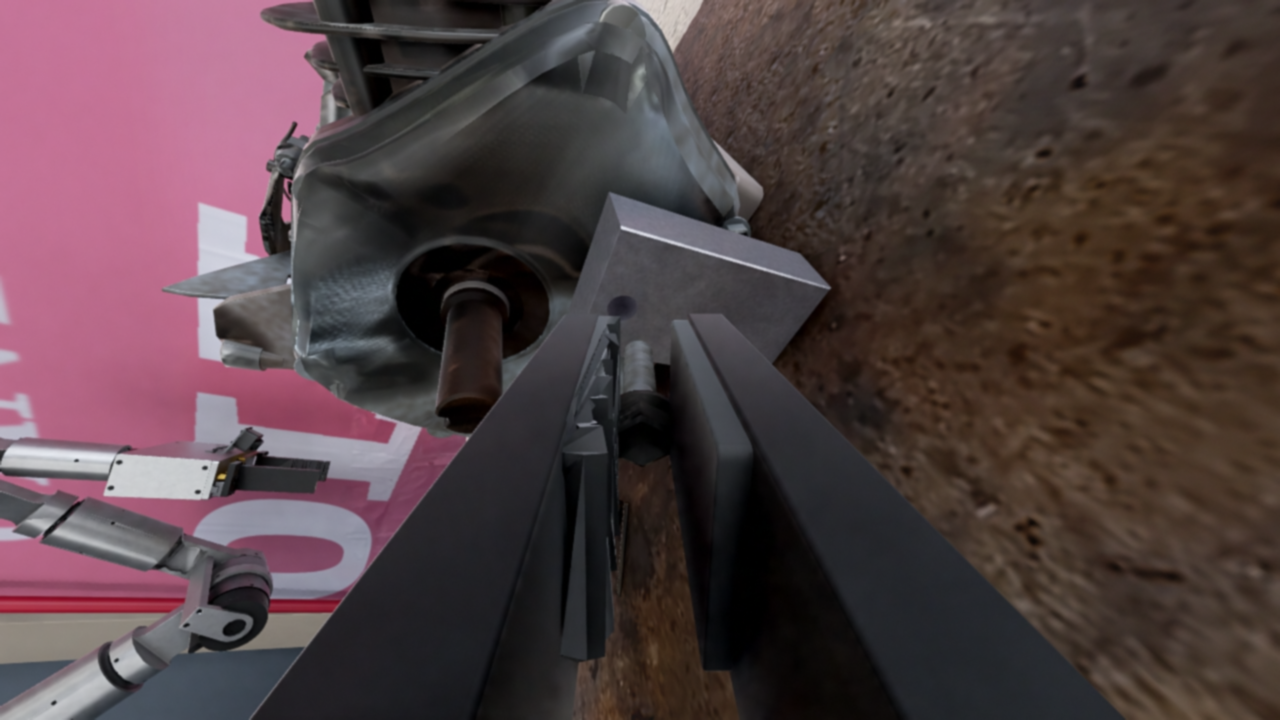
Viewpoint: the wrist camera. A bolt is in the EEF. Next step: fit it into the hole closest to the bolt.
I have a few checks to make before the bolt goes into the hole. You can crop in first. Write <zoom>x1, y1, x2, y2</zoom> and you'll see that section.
<zoom>500, 220, 760, 480</zoom>
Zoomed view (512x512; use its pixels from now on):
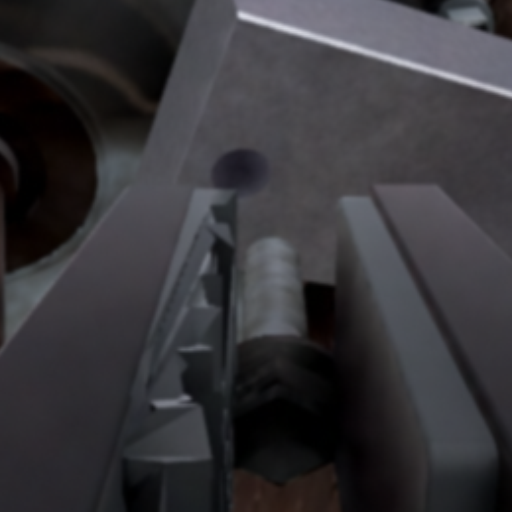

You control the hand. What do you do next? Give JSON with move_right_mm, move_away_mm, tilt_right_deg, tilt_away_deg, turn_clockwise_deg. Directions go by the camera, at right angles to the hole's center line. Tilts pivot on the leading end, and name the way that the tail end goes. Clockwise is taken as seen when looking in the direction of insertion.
{"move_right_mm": -0.9, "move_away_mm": 0.1, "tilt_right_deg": 6, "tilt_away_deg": 17, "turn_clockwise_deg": 0}

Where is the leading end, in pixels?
(271, 263)

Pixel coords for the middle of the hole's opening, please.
(241, 174)

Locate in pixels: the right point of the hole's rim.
(271, 166)

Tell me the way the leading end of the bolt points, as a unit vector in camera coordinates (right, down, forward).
[-0.02, -0.48, 0.88]

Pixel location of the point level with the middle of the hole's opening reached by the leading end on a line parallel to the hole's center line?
(246, 172)
